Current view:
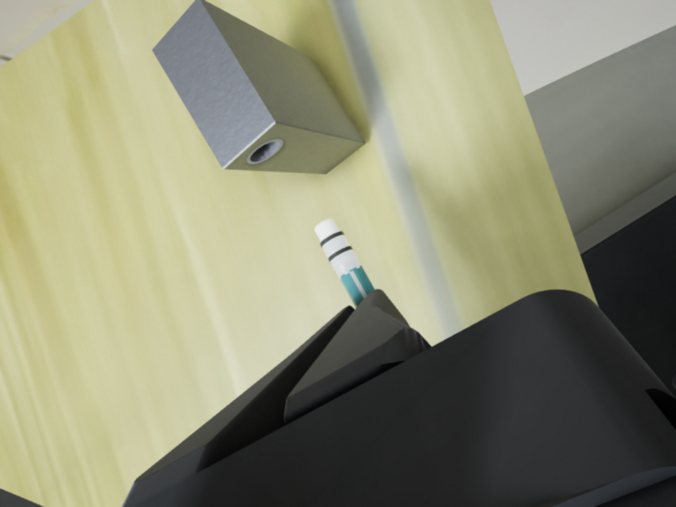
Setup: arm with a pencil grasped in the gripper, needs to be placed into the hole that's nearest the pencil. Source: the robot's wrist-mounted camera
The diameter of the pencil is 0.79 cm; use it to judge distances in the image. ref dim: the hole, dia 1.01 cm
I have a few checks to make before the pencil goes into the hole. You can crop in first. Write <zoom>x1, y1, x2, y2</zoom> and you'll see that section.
<zoom>200, 90, 430, 320</zoom>
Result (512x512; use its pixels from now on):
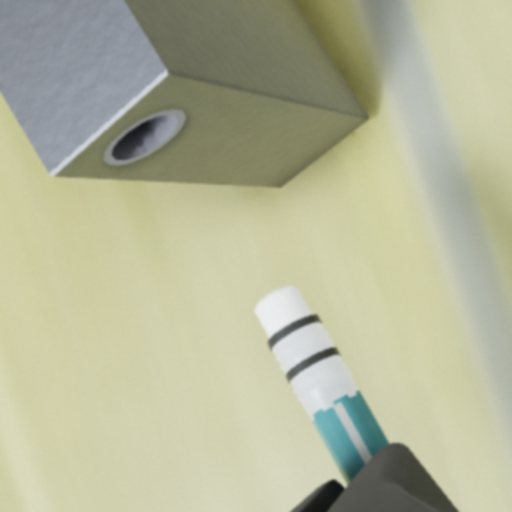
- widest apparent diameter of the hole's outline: 75 px
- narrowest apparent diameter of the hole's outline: 27 px
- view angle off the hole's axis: 69 degrees
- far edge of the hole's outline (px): x=152, y=149
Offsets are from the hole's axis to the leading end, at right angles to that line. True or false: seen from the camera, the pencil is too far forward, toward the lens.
False
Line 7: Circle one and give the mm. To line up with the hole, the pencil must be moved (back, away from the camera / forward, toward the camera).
Forward, toward the camera, 3.8 mm
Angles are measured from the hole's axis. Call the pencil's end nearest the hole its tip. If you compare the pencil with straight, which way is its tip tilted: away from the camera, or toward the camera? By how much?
Away from the camera, 4 degrees
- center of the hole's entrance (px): x=145, y=137
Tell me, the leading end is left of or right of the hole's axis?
right
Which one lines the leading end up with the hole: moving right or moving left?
left
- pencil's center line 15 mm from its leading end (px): x=327, y=391
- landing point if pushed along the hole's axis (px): x=173, y=132
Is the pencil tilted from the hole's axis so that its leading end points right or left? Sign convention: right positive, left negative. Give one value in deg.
2
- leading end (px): x=274, y=296
